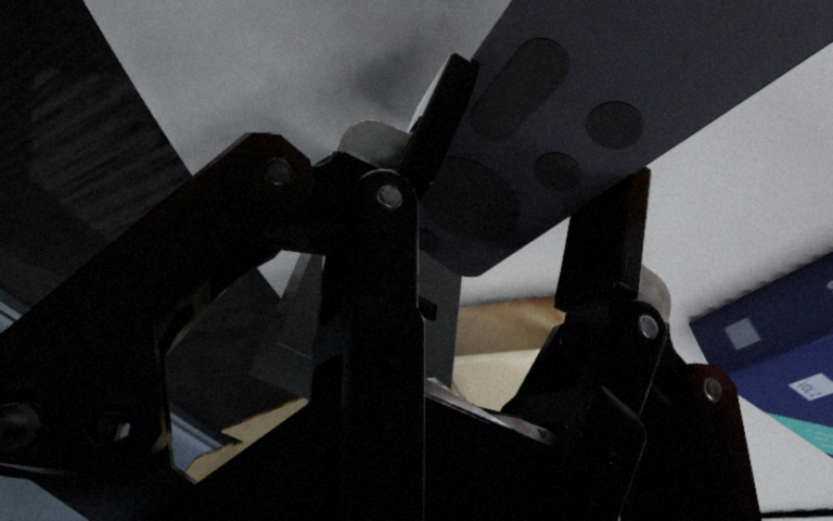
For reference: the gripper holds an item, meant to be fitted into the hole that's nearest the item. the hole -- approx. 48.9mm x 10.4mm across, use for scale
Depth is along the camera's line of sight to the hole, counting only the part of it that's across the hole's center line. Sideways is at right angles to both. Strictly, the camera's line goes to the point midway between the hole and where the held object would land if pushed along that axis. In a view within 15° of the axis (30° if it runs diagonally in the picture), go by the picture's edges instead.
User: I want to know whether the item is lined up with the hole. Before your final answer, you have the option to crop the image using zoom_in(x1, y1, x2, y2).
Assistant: zoom_in(230, 0, 740, 510)
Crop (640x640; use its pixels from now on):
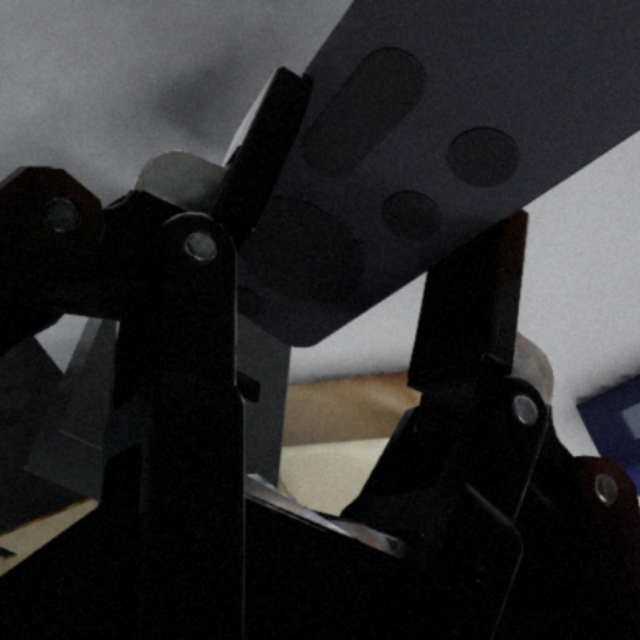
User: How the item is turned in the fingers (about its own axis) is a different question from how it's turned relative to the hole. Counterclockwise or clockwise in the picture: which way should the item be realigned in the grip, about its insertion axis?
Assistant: counterclockwise
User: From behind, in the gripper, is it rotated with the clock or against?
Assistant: with
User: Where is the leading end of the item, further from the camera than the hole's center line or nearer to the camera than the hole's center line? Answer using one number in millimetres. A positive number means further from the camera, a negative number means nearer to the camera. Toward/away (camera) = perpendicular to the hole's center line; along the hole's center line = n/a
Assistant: -4.5
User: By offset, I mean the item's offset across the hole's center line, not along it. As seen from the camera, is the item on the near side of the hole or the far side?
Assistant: near
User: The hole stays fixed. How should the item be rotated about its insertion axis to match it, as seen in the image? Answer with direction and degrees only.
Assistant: counterclockwise 11 degrees
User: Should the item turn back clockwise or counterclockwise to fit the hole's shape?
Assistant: counterclockwise
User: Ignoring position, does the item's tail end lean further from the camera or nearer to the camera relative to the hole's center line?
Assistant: Nearer
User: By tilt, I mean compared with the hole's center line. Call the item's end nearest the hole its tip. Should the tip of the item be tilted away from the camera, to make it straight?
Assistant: No
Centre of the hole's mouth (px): [200, 362]
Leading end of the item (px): [241, 302]
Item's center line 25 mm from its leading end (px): [280, 264]
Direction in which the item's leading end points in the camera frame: [-0.40, 0.37, 0.84]
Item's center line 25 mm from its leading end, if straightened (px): [293, 250]
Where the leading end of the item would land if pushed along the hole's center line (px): [183, 359]
